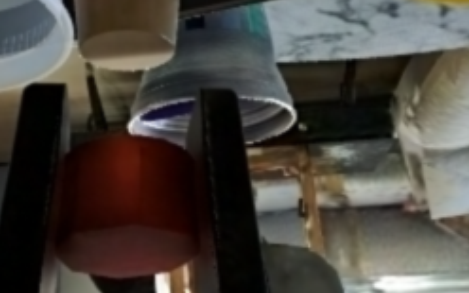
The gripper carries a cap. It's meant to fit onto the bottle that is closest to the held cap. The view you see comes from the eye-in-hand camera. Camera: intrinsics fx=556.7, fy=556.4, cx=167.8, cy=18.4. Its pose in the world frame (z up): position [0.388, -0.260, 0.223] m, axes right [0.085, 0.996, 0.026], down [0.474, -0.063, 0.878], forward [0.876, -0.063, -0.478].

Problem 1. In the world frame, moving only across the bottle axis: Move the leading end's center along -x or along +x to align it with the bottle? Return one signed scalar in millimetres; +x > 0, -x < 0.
-4.7
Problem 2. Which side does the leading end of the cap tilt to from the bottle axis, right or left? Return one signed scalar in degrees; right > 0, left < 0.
0
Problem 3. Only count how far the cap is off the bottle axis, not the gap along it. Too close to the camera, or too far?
Too far.
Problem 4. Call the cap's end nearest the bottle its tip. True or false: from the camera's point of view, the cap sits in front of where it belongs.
False
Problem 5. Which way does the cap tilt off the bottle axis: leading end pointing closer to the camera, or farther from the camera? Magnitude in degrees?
13° farther
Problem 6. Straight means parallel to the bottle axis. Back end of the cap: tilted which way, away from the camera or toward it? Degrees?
Toward the camera, 13°
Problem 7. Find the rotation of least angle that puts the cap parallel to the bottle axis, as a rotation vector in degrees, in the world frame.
[2, 13, 0]
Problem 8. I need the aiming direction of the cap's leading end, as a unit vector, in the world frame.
[0.23, -0.04, -0.97]
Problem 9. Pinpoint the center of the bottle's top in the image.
[127, 52]
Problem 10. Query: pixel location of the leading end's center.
[127, 169]
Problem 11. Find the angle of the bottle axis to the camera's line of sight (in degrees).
65
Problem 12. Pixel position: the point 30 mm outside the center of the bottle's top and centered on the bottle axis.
[125, 219]
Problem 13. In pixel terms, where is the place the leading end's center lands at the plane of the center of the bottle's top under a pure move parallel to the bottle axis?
[128, 62]
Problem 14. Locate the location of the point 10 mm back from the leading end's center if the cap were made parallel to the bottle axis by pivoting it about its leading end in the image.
[127, 229]
